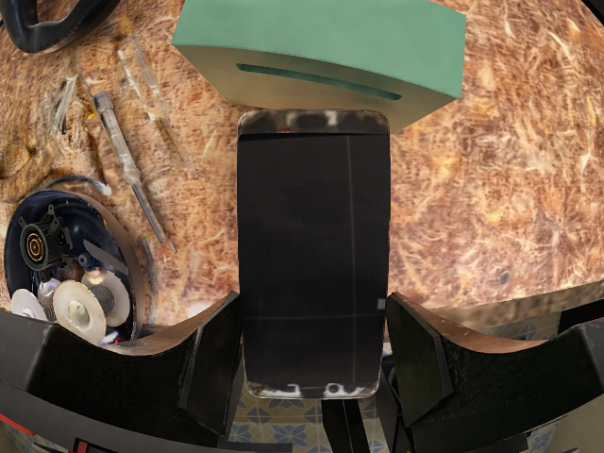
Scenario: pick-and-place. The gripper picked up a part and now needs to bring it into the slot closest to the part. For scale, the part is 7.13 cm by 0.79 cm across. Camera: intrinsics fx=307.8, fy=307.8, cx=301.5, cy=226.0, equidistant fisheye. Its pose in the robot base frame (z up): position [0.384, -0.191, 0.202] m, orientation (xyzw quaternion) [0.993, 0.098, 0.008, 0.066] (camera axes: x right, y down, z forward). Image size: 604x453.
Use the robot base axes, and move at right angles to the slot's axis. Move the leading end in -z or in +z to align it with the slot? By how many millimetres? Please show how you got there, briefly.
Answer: Move right ≈ -0.4 mm, along [1.00, 0.00, -0.01]
Move away from the camera ≈ -15.0 mm, along [-0.01, 0.00, -1.00]
z: -0.4 × -0.01 + -15.0 × -1.0 = 15.0 mm
So: +z, 15.0 mm
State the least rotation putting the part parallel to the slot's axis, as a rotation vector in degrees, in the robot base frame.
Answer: [3, 0, -11]
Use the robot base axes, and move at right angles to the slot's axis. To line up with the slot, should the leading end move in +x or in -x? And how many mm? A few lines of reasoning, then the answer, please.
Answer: Move right ≈ -0.4 mm, along [1.00, 0.00, -0.01]
Move away from the camera ≈ -15.0 mm, along [-0.01, 0.00, -1.00]
x: -0.4 × 1.0 + -15.0 × -0.01 = -0.2 mm
So: -x, 0.2 mm
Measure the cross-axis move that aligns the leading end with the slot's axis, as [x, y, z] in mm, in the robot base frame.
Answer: [-0.3, 0.0, 15.0]
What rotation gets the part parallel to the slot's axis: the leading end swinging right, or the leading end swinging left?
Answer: right
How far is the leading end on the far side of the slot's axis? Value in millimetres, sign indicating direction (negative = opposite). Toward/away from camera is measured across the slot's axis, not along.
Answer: 15.0
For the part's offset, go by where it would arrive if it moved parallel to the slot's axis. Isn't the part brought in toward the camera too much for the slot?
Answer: No
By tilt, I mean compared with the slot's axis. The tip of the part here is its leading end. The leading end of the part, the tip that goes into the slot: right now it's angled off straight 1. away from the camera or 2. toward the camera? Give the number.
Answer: 1
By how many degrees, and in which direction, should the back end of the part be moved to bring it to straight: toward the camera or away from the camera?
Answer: 3°, away from the camera
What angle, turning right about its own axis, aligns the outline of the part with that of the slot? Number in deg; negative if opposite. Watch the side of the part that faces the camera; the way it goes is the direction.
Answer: 1
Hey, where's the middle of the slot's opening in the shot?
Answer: (318, 79)
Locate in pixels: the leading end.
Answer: (313, 110)
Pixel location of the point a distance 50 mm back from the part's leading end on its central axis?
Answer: (313, 216)
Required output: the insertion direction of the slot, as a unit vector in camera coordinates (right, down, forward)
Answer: [0.20, -0.97, -0.13]
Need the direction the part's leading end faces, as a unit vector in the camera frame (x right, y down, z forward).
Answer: [0.00, -1.00, -0.09]
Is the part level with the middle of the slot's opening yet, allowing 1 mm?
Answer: no
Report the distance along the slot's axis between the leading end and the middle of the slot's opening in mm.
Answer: 10.5 mm
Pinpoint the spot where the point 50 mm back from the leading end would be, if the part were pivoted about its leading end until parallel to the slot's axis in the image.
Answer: (292, 213)
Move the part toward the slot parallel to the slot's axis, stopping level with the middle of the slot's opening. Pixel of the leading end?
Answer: (317, 89)
